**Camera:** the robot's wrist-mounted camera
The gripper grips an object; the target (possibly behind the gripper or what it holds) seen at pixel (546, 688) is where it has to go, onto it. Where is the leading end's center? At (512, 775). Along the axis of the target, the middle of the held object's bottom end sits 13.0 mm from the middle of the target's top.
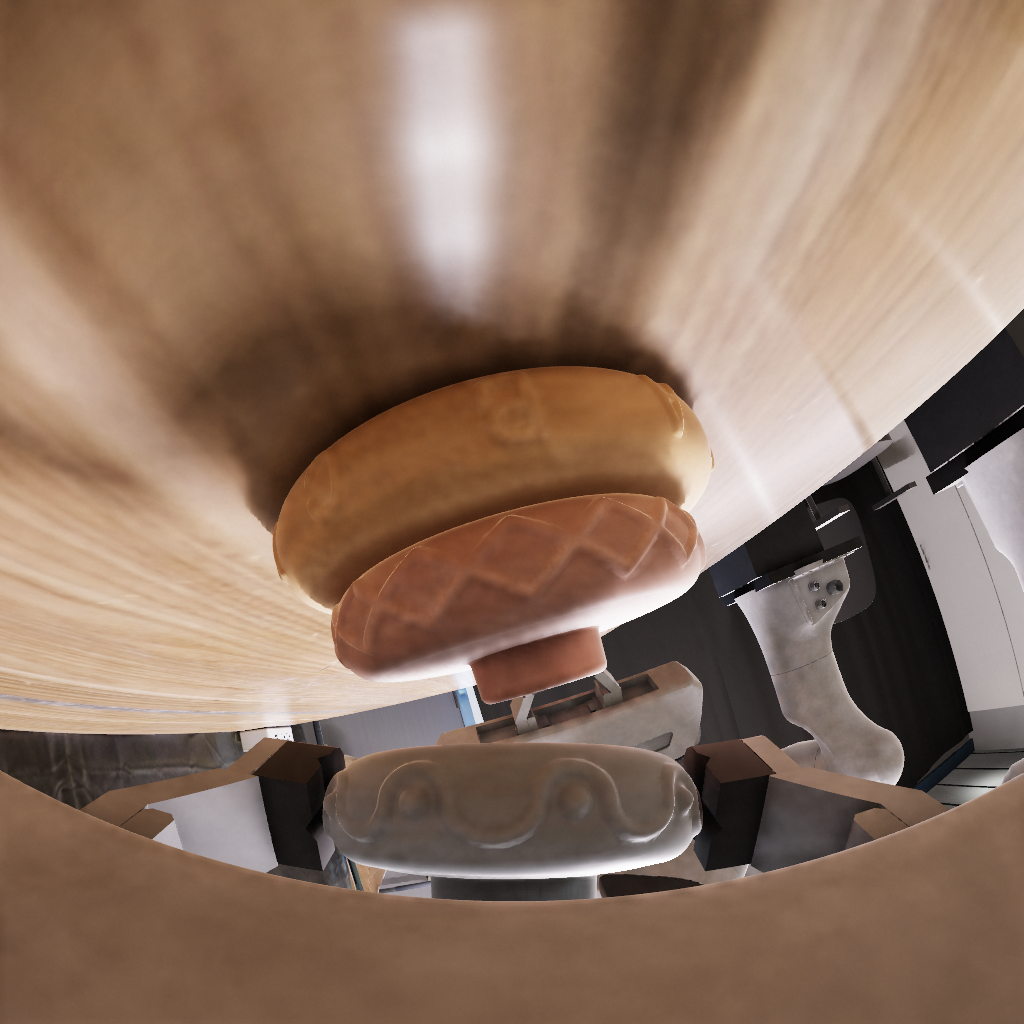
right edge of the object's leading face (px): (673, 762)
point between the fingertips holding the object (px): (513, 785)
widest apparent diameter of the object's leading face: 326 px
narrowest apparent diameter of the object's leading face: 59 px
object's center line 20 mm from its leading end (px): (513, 888)
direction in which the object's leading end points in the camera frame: [-0.01, -0.77, 0.64]
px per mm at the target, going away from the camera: 0.3
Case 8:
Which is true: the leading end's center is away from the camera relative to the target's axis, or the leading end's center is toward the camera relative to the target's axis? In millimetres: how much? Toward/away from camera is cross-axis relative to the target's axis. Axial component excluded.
Can't tell exactly from this view: somewhere between 26.0 mm toward and 10.0 mm toward. I'd look again from closer, or from another side.
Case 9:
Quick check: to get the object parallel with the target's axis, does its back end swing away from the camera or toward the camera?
away
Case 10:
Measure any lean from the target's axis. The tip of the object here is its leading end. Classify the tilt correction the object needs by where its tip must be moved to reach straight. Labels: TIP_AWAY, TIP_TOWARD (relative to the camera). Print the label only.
TIP_TOWARD
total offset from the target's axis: 16.6 mm
